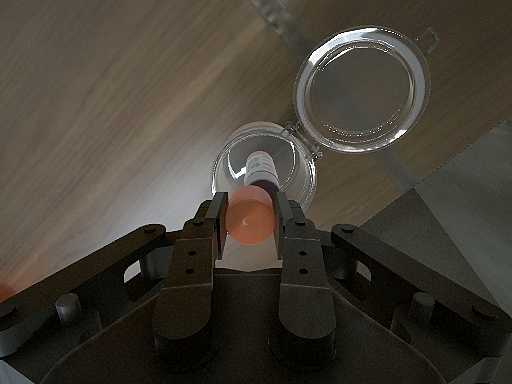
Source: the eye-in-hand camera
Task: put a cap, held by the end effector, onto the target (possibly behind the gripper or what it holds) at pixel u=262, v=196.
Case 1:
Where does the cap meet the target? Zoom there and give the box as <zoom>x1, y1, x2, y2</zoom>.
<zoom>190, 140, 310, 260</zoom>
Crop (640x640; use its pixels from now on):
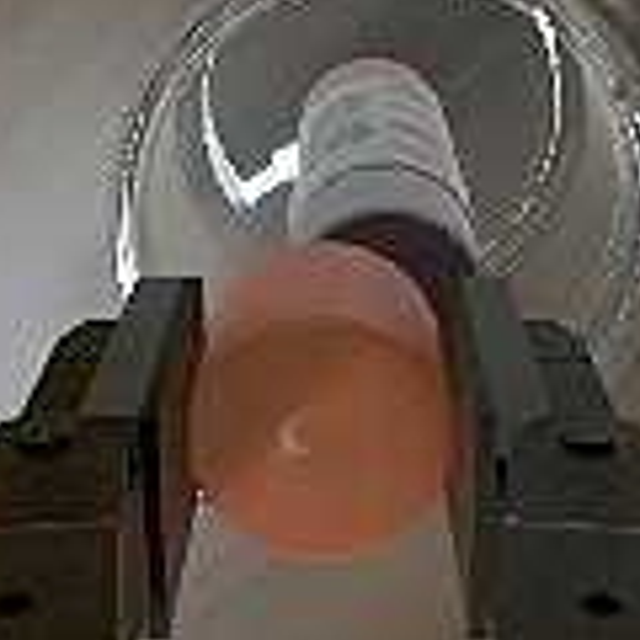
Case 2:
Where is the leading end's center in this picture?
(323, 354)
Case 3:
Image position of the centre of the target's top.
(387, 303)
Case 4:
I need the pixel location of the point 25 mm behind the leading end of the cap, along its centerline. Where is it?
(320, 446)
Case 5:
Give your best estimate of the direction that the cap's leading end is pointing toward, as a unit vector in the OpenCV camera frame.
[-0.01, -0.32, 0.95]
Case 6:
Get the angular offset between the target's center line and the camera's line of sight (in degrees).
20 degrees
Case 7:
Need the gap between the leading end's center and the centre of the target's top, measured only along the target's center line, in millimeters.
11.6 mm
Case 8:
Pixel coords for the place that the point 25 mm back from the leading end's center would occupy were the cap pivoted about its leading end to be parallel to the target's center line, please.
(320, 447)
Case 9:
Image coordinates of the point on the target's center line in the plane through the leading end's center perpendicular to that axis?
(390, 337)
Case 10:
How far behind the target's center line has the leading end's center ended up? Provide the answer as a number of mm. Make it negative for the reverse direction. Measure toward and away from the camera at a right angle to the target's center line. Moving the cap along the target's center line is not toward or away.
1.8
